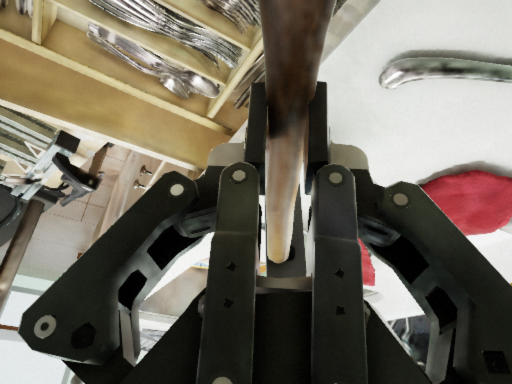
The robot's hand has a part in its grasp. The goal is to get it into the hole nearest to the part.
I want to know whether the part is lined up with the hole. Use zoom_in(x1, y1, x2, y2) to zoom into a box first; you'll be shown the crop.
zoom_in(220, 200, 320, 300)
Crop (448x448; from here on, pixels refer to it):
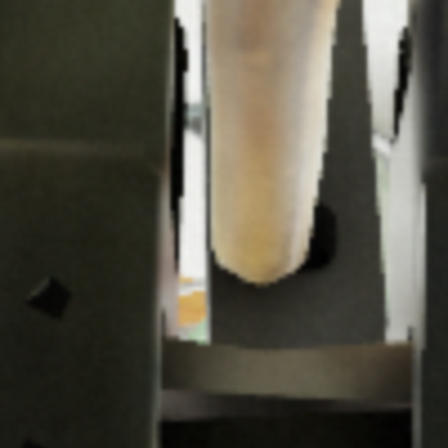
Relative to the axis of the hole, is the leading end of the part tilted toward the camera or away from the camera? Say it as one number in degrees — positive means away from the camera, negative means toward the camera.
1
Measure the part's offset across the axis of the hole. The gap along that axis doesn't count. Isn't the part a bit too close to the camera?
Yes
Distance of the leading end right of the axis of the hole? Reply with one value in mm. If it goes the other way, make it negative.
-4.5
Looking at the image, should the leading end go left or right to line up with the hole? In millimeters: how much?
Right, 4.5 mm
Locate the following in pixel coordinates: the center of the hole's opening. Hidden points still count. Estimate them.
x=287, y=233
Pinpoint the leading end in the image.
x=260, y=246
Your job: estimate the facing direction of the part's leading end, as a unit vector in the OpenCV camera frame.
[0.03, 0.48, 0.87]
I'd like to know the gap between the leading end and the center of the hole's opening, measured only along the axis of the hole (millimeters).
0.3 mm
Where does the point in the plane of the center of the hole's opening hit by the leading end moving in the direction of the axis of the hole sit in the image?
x=260, y=247
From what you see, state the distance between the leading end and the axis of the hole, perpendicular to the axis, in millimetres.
5.4 mm
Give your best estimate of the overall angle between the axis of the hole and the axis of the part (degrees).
1°
